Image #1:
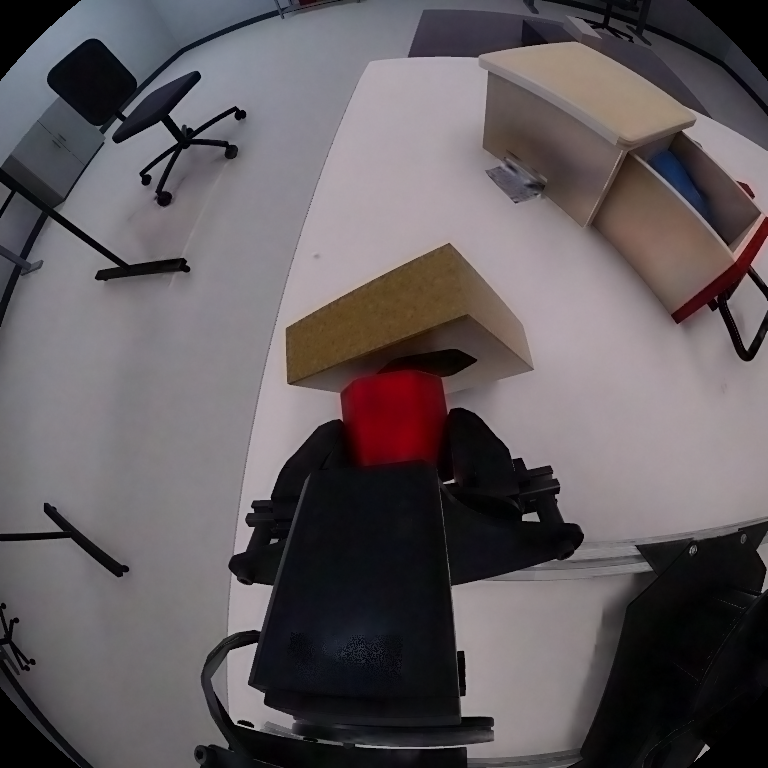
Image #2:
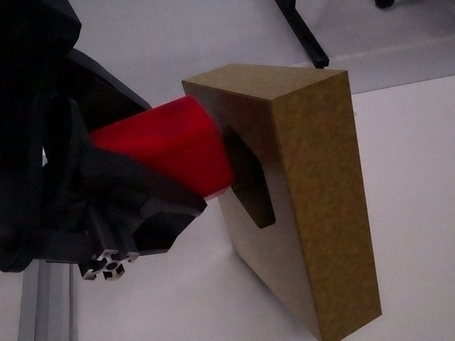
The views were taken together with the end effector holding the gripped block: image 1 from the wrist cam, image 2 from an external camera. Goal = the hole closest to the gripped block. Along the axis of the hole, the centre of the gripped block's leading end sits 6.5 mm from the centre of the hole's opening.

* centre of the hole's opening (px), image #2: x=244, y=178
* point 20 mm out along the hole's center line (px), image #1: x=433, y=412
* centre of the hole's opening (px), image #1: x=426, y=368
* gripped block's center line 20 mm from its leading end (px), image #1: x=396, y=431
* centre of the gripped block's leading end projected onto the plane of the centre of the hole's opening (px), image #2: x=225, y=138
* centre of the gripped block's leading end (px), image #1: x=390, y=383
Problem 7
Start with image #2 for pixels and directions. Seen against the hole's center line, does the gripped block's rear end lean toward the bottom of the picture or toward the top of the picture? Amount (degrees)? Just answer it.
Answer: 1° down
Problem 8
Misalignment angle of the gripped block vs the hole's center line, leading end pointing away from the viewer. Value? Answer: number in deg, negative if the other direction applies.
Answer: -1
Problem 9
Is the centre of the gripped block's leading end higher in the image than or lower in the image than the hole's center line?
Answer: higher
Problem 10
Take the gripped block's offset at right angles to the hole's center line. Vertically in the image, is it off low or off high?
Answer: High
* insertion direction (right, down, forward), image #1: [-0.12, -0.96, 0.25]
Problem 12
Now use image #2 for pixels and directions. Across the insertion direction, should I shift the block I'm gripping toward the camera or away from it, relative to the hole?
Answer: I should shift it toward the camera.
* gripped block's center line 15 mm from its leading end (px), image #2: x=176, y=158
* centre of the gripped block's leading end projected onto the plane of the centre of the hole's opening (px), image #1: x=388, y=368
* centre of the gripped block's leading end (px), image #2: x=210, y=144
